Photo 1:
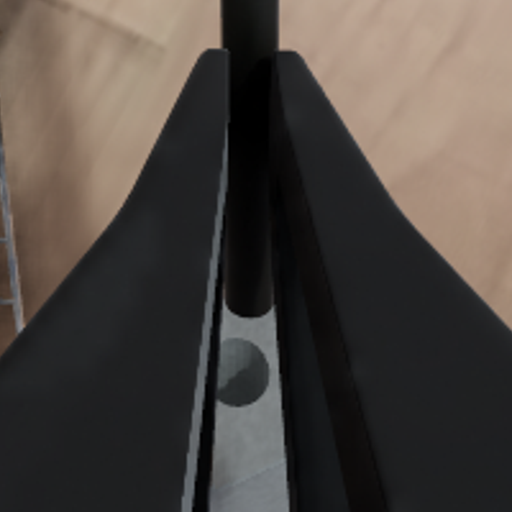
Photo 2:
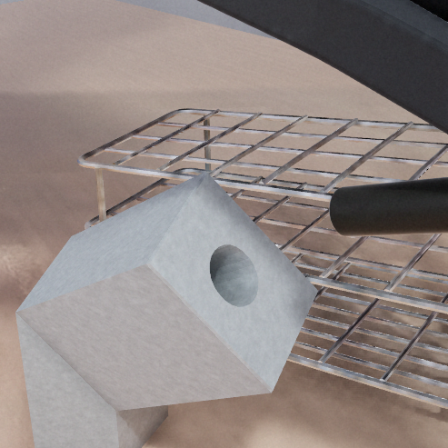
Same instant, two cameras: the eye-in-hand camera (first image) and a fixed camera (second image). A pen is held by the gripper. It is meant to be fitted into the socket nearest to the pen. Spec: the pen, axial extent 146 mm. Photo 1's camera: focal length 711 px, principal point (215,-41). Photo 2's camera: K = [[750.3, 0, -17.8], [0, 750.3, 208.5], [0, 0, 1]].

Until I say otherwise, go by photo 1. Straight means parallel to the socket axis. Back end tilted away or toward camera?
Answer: away
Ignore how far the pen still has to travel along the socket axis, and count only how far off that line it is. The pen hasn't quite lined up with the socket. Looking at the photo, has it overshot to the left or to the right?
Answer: It has overshot to the right.
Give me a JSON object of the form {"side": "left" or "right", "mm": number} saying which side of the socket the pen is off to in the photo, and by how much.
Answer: {"side": "right", "mm": 1.9}
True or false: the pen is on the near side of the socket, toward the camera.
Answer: True
